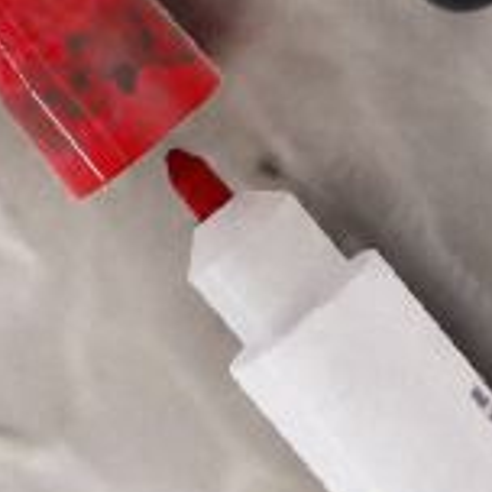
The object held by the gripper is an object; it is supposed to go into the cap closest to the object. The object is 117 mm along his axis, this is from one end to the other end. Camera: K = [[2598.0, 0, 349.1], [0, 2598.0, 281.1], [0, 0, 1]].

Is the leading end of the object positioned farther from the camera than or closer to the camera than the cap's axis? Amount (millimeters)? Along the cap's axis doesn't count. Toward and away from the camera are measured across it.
Can't tell exactly from this view: somewhere between 10.0 mm closer and 5.0 mm farther. A closer look or another angle would help.

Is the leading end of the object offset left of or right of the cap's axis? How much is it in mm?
Right, 0.5 mm

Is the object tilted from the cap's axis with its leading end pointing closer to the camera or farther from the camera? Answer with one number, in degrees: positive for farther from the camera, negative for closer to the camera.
2
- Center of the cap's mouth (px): (151, 140)
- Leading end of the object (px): (168, 150)
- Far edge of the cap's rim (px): (147, 136)
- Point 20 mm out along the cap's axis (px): (326, 350)
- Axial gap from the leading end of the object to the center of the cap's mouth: 1.3 mm
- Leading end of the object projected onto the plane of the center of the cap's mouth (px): (157, 136)
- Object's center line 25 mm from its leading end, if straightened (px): (387, 411)
